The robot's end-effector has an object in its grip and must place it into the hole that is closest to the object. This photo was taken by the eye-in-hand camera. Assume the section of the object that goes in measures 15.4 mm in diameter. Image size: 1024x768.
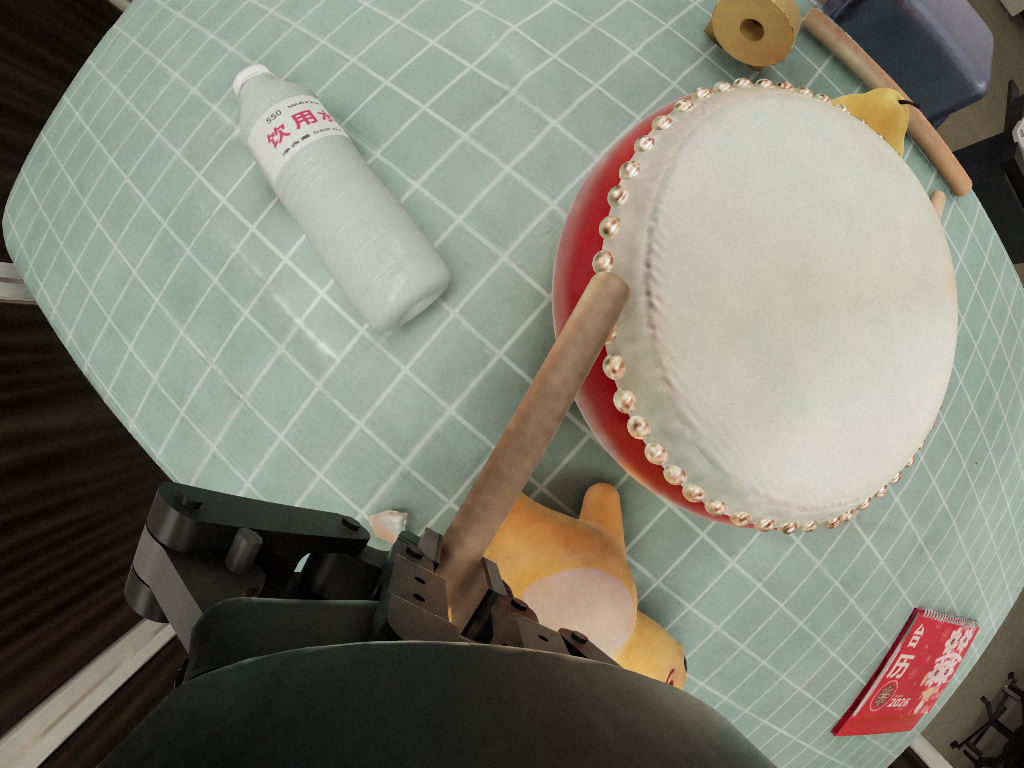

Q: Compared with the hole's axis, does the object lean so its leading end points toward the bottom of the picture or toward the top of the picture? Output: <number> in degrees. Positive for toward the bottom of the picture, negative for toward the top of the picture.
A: -9
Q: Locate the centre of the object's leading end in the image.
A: (615, 279)
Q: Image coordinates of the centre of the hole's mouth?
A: (752, 30)
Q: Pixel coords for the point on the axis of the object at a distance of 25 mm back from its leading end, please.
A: (583, 337)
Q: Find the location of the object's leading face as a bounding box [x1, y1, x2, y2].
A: [599, 268, 631, 289]
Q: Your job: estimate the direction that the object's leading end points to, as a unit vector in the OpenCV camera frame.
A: [0.50, -0.86, 0.07]
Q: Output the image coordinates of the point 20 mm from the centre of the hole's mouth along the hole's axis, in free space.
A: (746, 39)
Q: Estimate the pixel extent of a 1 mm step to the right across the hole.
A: 1.5
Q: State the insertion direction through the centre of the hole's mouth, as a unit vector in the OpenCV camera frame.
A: [0.54, -0.81, 0.23]
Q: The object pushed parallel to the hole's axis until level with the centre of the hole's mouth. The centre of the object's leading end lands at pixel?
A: (762, 36)
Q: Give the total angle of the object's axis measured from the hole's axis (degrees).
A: 10
